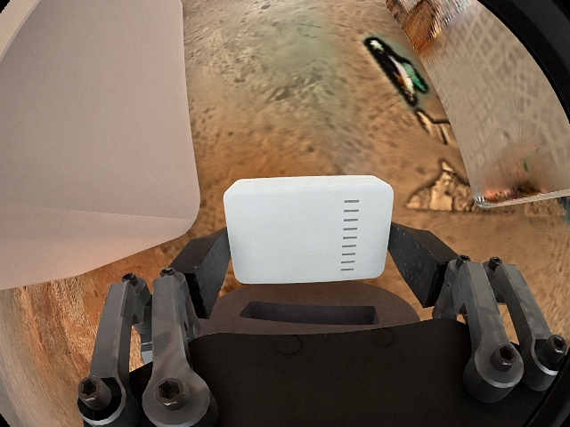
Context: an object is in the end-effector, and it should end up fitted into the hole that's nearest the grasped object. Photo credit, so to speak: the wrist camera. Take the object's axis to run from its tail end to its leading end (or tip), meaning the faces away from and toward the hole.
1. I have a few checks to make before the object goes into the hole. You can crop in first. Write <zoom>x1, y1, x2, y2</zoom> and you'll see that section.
<zoom>230, 120, 460, 350</zoom>
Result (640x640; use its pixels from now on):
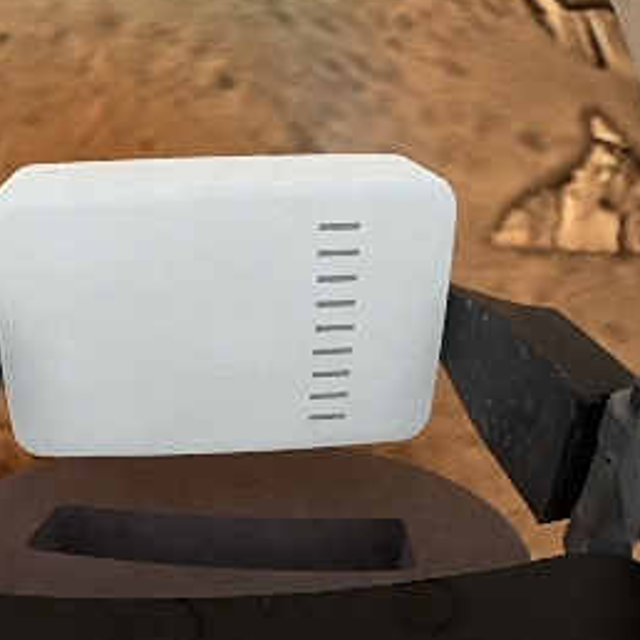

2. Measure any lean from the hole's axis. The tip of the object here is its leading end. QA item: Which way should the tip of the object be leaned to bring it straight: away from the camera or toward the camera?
The tip should be leaned 15° toward the camera.

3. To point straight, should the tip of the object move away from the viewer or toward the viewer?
toward

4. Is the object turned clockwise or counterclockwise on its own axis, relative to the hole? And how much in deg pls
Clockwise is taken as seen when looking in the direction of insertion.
Counterclockwise, 11°

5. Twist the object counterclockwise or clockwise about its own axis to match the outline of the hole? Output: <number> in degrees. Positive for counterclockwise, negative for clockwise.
-11
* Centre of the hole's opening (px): [220, 540]
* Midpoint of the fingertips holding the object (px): [217, 288]
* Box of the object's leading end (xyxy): [25, 387, 418, 459]
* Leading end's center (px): [221, 425]
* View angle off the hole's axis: 61°
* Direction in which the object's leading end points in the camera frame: [0.04, 0.94, 0.33]
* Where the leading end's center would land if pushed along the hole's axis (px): [221, 541]
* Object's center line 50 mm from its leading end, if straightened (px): [217, 171]
